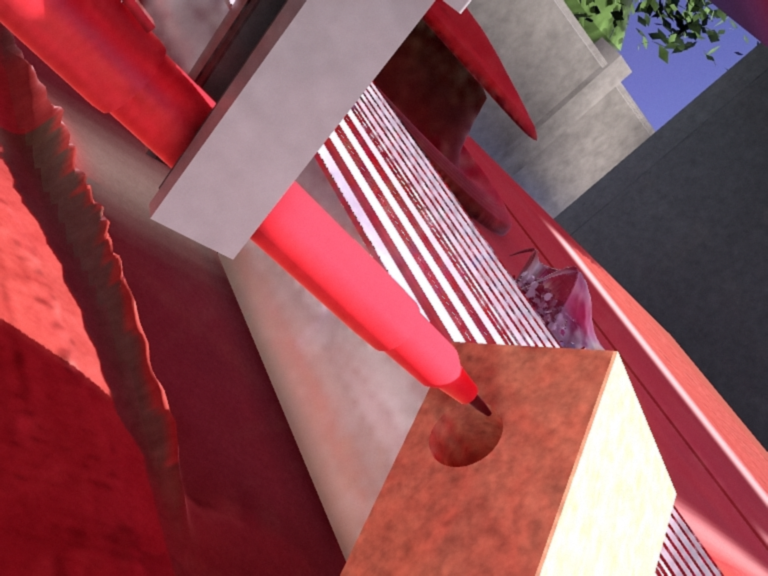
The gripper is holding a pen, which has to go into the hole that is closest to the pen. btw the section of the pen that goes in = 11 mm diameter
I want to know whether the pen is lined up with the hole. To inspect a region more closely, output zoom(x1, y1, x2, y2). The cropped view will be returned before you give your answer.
zoom(370, 250, 610, 490)
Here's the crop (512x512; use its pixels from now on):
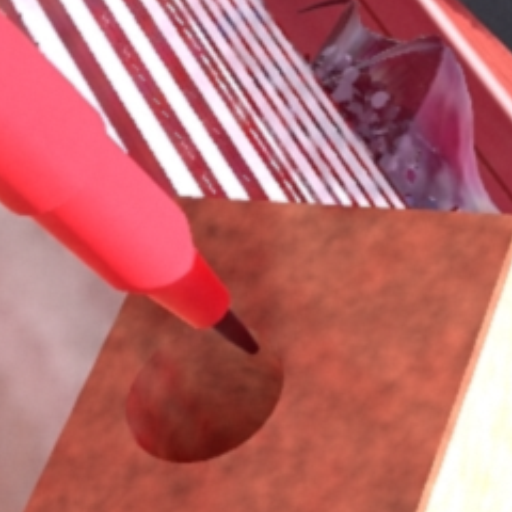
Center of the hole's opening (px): (203, 391)
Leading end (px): (256, 352)
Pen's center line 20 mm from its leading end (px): (132, 234)
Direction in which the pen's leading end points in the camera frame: [0.59, 0.57, 0.57]
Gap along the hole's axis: 1.2 mm
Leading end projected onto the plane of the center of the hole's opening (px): (261, 360)

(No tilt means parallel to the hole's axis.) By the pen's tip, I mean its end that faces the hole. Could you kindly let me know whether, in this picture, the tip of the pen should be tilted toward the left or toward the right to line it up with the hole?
The tip should be tilted toward the left.

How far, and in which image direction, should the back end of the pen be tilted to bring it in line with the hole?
12° to the right
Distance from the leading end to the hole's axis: 6.0 mm
